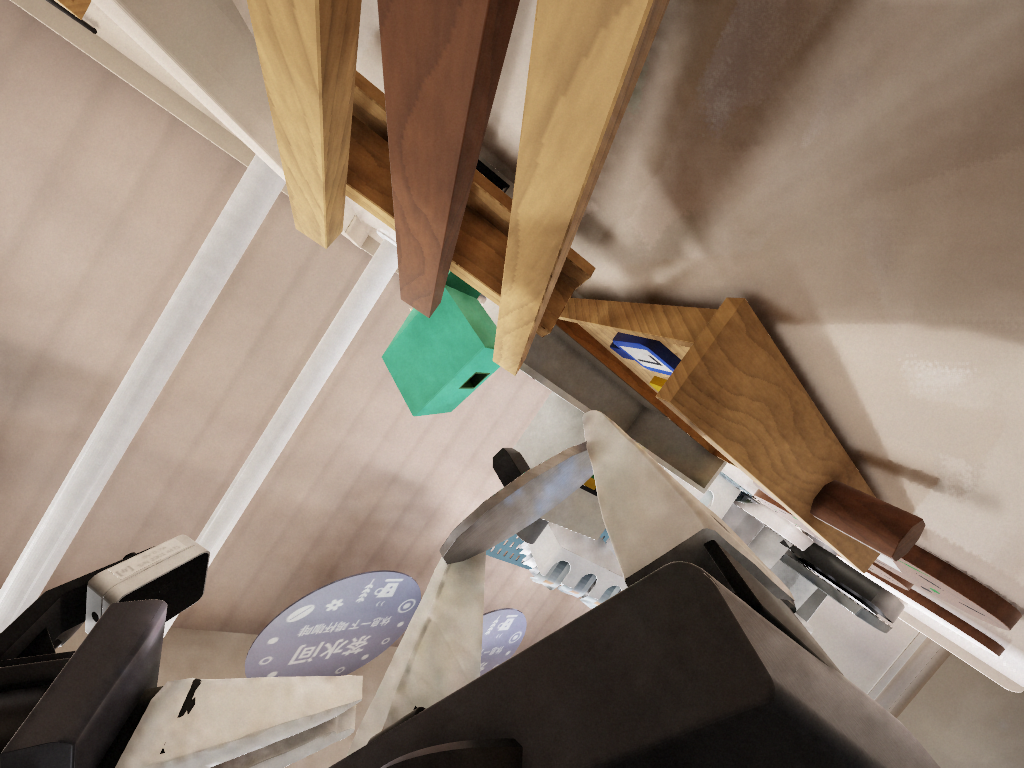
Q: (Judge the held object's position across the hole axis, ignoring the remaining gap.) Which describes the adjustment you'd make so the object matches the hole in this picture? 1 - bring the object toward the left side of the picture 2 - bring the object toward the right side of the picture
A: 2

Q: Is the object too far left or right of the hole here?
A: left

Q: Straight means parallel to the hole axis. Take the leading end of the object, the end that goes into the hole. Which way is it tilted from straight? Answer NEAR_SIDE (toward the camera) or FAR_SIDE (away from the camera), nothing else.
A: FAR_SIDE

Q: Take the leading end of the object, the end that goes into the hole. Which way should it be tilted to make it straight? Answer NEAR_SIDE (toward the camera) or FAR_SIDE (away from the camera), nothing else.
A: NEAR_SIDE
